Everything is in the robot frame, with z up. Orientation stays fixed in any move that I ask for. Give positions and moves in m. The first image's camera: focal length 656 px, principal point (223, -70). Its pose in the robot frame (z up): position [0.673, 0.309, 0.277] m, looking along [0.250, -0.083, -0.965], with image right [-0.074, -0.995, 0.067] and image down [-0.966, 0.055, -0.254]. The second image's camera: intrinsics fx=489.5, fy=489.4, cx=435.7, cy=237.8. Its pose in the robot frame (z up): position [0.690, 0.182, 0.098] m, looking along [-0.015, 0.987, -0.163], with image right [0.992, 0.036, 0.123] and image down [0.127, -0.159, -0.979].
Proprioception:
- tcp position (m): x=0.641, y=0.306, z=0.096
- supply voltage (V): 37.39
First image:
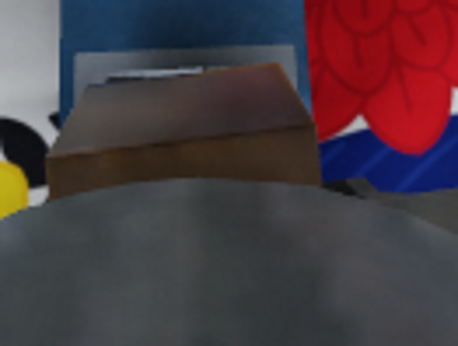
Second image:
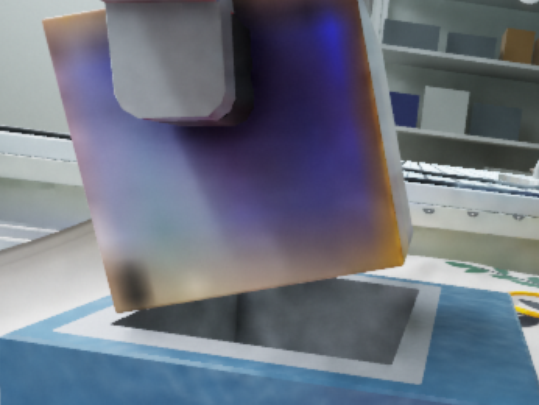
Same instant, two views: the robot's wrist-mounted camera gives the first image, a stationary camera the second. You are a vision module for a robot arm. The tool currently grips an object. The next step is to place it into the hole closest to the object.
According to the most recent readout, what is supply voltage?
37.39 V
